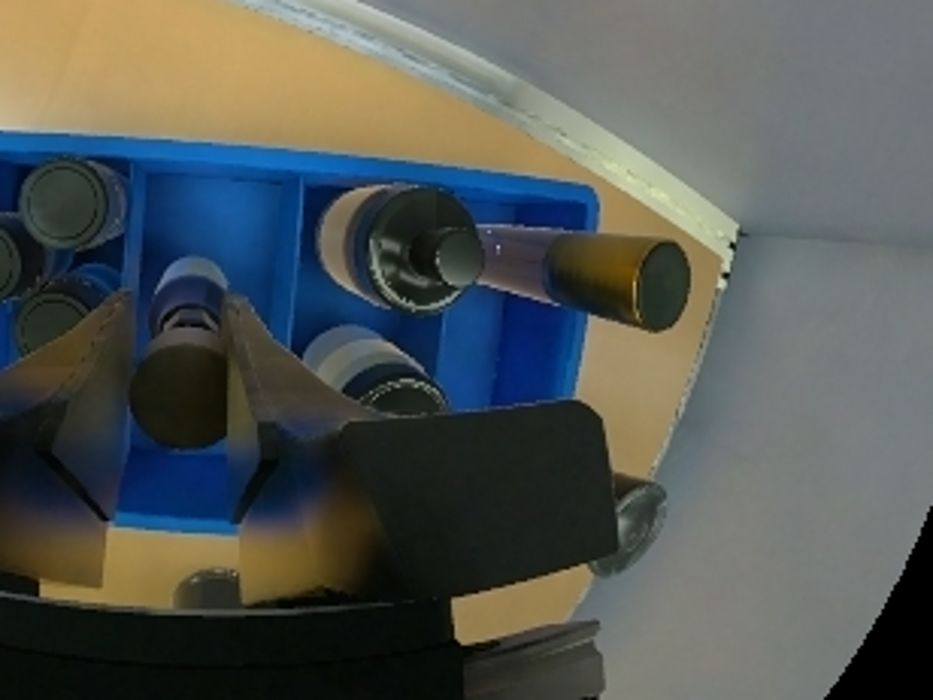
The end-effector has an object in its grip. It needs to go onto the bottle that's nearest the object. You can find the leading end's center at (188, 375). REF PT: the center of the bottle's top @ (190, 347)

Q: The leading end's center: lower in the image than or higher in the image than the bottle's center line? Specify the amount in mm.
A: 3 mm higher

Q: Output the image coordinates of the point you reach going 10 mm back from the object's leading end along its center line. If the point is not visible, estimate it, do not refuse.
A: (187, 388)

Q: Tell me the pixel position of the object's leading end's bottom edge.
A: (188, 422)

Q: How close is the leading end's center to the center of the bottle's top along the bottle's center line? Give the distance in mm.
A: Unclear when looking along the axis: probably 25 to 44 mm. A side view would settle it.

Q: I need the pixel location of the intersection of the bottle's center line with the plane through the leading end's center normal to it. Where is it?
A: (188, 387)

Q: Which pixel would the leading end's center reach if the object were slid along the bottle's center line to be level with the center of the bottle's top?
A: (190, 338)
